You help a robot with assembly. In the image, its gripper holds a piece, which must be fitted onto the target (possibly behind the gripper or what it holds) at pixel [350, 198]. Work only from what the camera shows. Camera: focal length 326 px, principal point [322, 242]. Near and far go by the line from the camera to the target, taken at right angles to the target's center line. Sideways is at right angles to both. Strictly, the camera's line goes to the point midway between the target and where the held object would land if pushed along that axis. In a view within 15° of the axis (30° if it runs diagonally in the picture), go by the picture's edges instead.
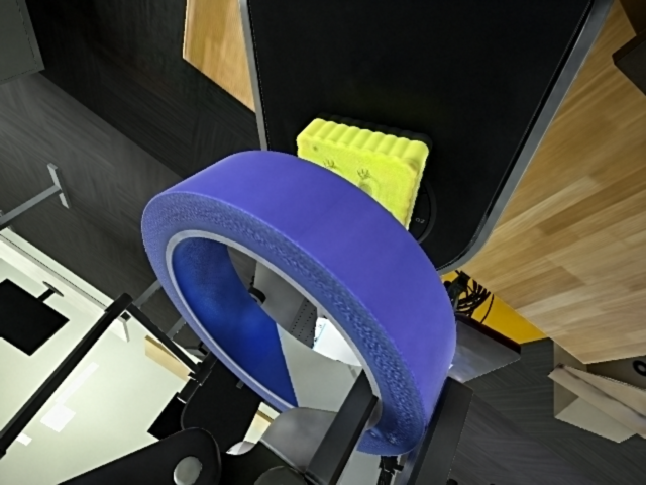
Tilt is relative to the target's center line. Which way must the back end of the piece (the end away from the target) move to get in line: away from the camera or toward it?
Away from the camera
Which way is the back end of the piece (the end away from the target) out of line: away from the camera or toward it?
Toward it
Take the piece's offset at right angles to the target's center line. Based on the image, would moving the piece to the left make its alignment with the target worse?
No
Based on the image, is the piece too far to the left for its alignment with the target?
No
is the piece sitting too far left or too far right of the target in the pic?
too far right
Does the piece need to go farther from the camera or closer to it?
Closer to the camera, by 4 mm.
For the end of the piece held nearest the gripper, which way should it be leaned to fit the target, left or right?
right
